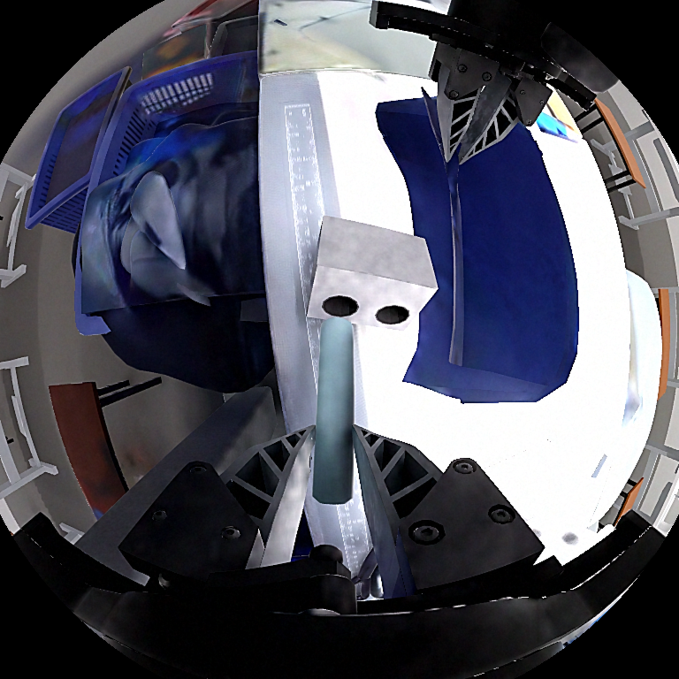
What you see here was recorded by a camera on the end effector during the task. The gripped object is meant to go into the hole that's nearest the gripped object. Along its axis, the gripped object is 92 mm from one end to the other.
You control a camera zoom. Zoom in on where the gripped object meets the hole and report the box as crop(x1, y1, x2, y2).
crop(250, 280, 450, 480)
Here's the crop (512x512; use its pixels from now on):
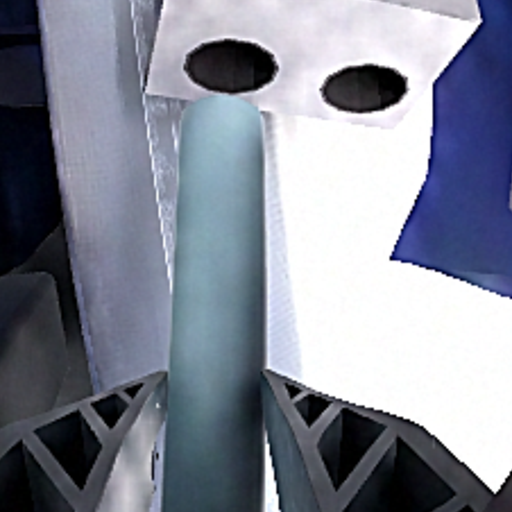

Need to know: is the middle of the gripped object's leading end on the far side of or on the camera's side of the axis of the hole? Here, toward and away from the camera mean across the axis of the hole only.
camera's side

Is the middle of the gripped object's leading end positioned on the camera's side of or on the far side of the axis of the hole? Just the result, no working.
camera's side

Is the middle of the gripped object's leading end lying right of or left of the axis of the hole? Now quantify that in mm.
left, 2 mm

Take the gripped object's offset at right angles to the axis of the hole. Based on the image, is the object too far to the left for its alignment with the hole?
Yes

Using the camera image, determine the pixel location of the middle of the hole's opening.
(231, 68)

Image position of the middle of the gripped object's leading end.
(222, 109)

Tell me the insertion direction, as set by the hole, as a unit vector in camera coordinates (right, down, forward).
[0.03, -0.87, 0.49]

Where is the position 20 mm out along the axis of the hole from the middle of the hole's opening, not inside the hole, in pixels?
(228, 144)

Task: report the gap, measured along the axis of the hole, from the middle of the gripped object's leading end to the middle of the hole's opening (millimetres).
12 mm

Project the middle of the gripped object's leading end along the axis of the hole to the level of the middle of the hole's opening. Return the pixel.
(224, 63)

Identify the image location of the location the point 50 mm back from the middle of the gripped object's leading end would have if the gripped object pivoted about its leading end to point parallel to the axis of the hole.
(212, 340)

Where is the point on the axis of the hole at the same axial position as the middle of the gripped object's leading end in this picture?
(229, 113)
